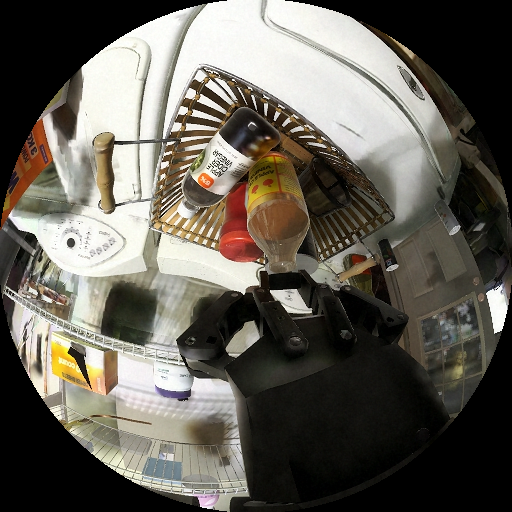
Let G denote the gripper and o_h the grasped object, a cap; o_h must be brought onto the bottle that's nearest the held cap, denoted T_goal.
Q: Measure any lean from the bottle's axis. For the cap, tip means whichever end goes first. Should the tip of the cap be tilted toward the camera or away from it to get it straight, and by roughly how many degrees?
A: Away from the camera, 19°
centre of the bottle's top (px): (282, 267)
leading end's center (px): (284, 274)
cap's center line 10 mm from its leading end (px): (284, 285)
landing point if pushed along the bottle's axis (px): (283, 265)
